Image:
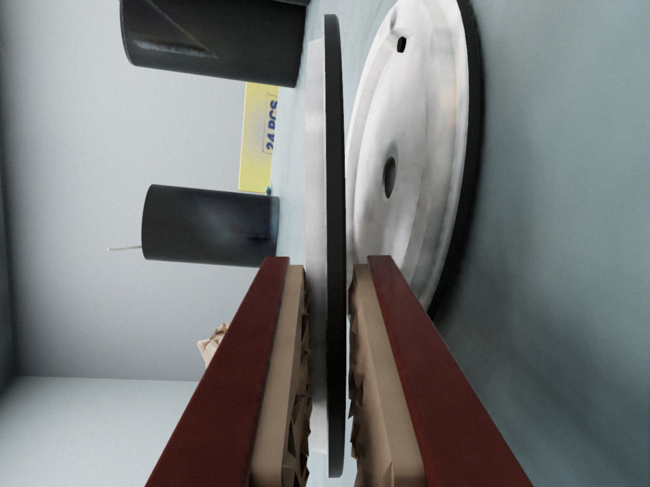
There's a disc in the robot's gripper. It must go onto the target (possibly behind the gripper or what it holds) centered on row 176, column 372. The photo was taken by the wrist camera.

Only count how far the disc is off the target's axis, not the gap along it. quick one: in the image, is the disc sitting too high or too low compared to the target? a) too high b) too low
b
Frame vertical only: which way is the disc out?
Toward the bottom
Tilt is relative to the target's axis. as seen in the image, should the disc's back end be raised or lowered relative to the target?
it should be raised.
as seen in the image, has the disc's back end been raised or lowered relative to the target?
it's been lowered.
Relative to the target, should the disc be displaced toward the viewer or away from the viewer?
Away from the viewer
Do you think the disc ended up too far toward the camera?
Yes
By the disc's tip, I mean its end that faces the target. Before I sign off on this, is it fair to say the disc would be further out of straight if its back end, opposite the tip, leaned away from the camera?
Yes
